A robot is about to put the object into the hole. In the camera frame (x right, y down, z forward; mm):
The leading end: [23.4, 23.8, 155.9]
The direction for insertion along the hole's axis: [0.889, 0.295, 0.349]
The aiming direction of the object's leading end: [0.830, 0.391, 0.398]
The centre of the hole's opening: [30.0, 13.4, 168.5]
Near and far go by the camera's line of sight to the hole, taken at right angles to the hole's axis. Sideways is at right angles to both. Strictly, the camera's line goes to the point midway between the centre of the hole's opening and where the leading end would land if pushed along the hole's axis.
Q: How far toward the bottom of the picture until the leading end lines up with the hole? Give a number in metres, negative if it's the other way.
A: -0.0126

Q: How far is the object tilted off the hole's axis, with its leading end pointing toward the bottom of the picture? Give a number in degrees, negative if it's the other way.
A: 6

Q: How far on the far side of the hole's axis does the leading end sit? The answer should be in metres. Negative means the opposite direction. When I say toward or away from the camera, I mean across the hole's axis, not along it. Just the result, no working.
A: -0.0100

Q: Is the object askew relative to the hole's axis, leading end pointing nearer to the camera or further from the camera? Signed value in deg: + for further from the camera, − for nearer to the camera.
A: 4
